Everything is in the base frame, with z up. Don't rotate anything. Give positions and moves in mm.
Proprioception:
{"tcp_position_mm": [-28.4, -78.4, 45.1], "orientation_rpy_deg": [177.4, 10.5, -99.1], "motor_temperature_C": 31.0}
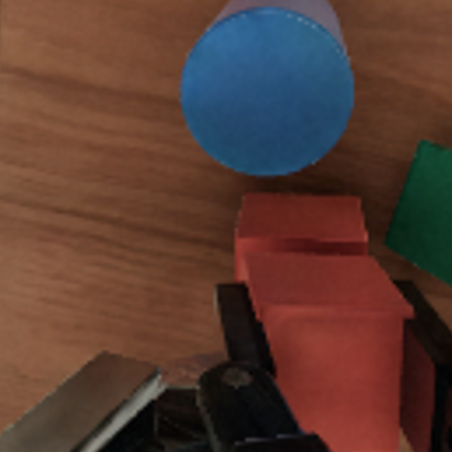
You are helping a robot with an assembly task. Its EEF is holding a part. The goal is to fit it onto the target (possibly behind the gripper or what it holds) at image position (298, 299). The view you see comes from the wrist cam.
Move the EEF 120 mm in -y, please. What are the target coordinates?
[-28.4, -198.4, 45.1]
